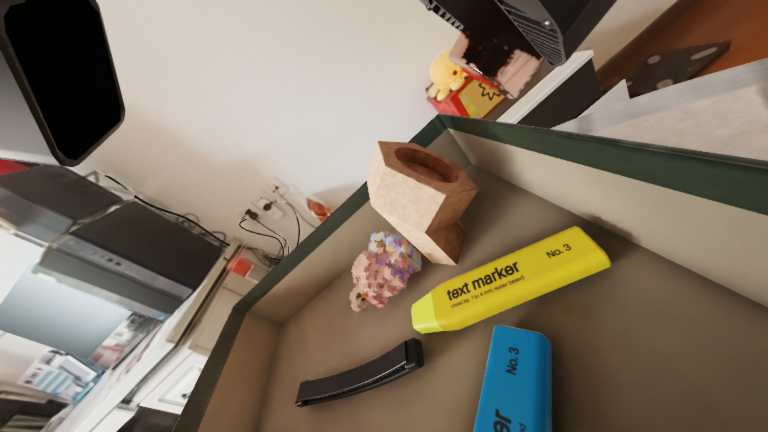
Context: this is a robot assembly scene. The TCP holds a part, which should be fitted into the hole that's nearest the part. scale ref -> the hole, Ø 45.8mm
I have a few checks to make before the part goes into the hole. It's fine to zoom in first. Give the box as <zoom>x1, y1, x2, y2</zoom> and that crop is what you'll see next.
<zoom>350, 0, 590, 240</zoom>
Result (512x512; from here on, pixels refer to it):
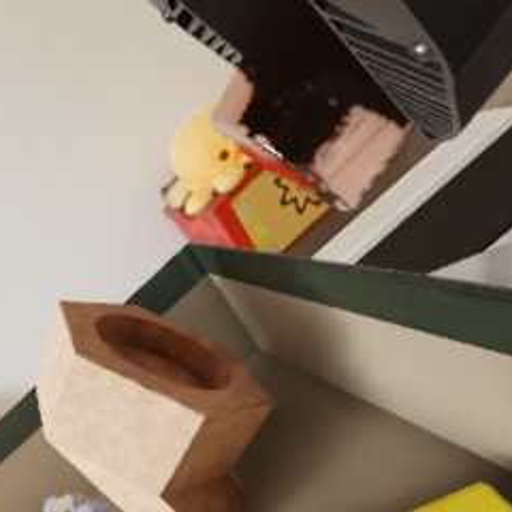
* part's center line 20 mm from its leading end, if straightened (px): (325, 73)

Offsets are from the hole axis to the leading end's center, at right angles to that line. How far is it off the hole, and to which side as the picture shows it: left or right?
6.3 mm to the right
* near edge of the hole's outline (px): (150, 373)

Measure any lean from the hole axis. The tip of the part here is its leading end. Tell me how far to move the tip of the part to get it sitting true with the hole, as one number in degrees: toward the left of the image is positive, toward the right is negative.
-8.0°

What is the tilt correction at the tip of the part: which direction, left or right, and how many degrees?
Right, 8.0°
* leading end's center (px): (277, 168)
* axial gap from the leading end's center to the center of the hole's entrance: 53.2 mm
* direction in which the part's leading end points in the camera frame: [-0.46, 0.72, 0.52]
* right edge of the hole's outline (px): (232, 380)
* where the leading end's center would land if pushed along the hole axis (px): (184, 354)
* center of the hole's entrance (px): (164, 349)

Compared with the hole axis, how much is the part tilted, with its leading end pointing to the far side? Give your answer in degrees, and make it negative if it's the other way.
-3.4
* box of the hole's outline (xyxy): [94, 314, 232, 390]
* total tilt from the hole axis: 8.7 degrees
